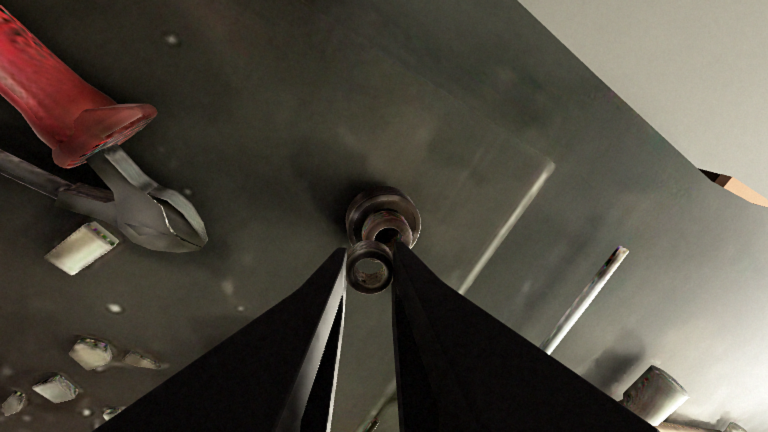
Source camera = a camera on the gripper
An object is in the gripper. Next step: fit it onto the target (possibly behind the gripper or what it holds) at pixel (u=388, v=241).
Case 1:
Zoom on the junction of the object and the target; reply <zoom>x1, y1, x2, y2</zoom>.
<zoom>270, 200, 420, 350</zoom>
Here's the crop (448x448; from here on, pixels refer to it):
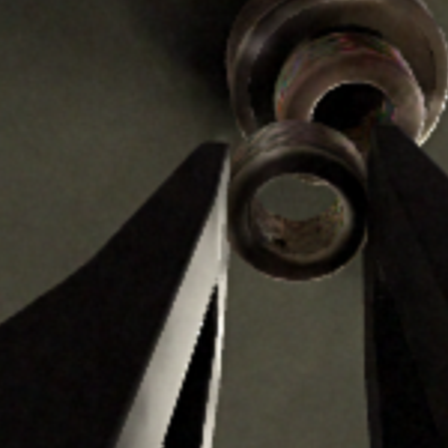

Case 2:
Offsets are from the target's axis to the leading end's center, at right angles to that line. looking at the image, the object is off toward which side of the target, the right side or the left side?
the left side

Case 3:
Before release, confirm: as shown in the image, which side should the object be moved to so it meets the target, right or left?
Right

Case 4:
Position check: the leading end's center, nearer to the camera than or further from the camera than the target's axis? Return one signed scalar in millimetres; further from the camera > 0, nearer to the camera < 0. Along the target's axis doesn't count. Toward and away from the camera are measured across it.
-2.5

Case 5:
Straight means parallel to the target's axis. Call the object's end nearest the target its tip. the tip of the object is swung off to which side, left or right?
right

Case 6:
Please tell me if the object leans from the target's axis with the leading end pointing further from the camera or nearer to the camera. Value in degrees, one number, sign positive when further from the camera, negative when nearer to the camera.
7

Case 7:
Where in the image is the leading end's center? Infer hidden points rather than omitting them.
[297, 181]

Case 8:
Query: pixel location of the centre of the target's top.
[354, 122]

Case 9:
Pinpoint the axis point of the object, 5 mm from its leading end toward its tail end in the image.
[297, 202]

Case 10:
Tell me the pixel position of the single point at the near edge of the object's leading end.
[276, 118]

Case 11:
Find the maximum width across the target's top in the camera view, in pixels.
149 px

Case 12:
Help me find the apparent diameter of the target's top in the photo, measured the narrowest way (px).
128 px

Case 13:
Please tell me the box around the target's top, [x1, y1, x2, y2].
[280, 55, 426, 186]

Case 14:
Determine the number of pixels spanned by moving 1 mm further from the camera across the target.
6.8

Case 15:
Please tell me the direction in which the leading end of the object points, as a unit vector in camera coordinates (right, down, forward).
[-0.04, -0.33, 0.94]

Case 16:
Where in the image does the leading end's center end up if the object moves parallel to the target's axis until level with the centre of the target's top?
[283, 127]

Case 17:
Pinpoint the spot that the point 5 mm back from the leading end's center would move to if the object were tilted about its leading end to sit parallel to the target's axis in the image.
[303, 205]

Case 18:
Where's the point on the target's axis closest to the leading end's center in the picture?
[375, 174]
